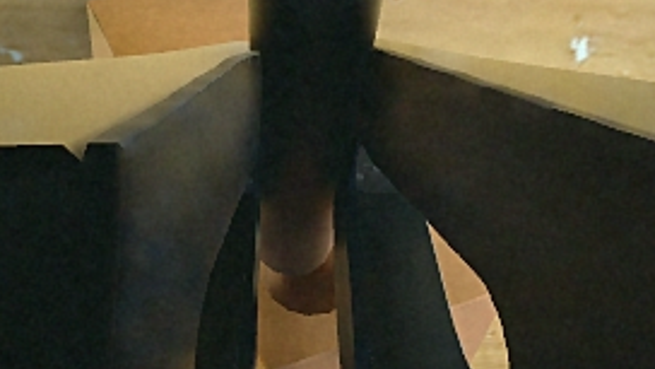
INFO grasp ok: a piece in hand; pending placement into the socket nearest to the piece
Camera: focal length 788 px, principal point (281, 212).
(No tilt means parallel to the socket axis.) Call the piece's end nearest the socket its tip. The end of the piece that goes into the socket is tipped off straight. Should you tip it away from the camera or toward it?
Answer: toward
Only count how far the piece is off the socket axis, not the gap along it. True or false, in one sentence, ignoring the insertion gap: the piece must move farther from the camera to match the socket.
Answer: False, it must not move farther from the camera.
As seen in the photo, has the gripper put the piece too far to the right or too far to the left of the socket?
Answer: It has put it too far to the left.
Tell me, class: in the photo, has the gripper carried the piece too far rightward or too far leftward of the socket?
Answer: It has carried it too far leftward.
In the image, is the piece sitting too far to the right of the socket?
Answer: No
